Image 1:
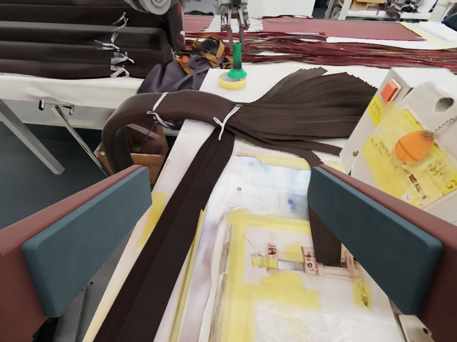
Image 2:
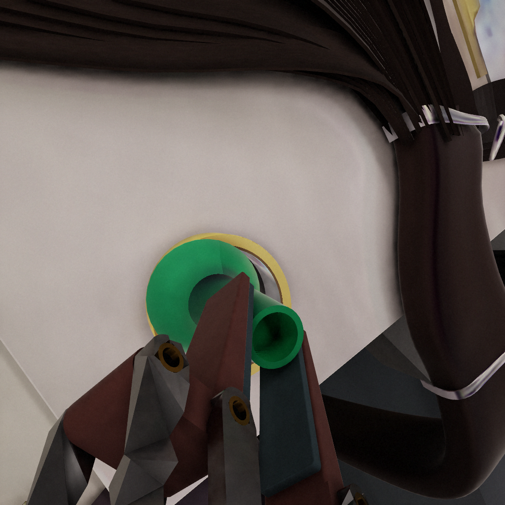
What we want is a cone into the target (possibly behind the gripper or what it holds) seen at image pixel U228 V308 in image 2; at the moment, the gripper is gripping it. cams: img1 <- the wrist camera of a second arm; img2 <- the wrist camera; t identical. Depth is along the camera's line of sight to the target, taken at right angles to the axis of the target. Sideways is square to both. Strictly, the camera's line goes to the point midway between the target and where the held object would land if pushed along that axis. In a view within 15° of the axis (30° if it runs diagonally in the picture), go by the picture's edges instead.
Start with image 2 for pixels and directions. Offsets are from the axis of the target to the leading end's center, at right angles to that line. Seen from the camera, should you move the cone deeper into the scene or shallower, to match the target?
Deeper
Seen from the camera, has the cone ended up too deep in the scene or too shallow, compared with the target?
Too shallow
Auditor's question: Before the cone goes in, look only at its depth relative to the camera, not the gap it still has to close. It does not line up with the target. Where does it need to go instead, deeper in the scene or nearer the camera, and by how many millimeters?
Deeper in the scene, 18.3 mm
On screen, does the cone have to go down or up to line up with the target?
Down
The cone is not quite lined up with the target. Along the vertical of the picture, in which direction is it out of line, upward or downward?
Upward
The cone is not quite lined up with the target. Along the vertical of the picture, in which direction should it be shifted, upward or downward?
Downward
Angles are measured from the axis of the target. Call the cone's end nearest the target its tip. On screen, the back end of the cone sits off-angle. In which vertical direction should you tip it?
Up
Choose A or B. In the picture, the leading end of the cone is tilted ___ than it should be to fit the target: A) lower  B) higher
B
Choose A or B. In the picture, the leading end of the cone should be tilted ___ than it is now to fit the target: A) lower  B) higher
A
